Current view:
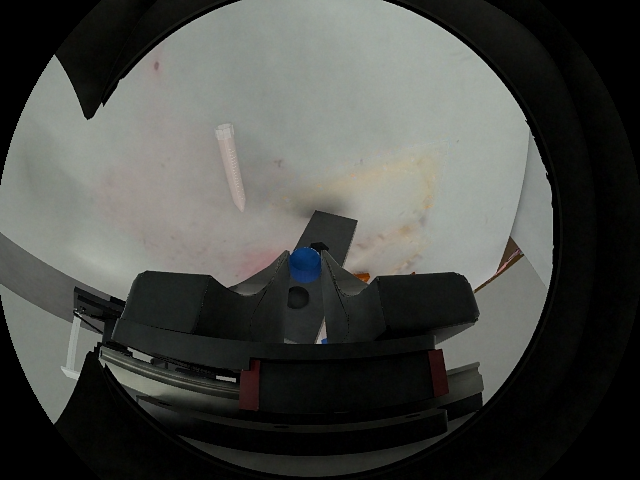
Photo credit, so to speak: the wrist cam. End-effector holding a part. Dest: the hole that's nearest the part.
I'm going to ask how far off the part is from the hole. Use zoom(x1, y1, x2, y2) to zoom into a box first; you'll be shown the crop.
zoom(280, 250, 380, 350)
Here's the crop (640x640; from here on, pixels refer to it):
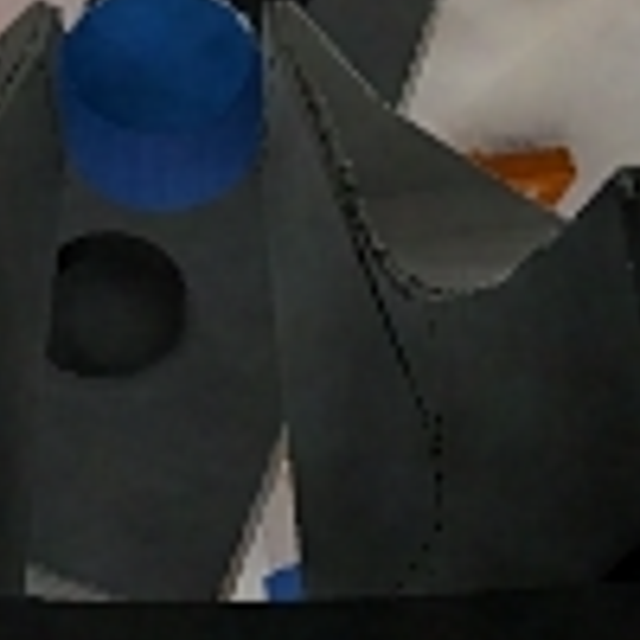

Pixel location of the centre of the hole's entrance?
[105, 303]

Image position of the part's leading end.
[163, 124]

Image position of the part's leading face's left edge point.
[64, 136]

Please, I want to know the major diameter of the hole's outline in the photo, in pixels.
165 px

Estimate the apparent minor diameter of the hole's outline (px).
146 px

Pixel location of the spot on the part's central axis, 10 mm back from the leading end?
[159, 69]

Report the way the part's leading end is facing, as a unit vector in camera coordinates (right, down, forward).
[-0.01, 0.66, 0.75]

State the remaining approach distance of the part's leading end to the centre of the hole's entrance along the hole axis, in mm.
56.3 mm

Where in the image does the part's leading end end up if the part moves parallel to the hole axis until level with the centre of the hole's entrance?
[183, 343]

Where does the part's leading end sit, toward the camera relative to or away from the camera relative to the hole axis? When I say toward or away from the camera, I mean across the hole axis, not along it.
Toward

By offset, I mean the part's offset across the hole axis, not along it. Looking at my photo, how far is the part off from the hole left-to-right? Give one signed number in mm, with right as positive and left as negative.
+10.0 mm
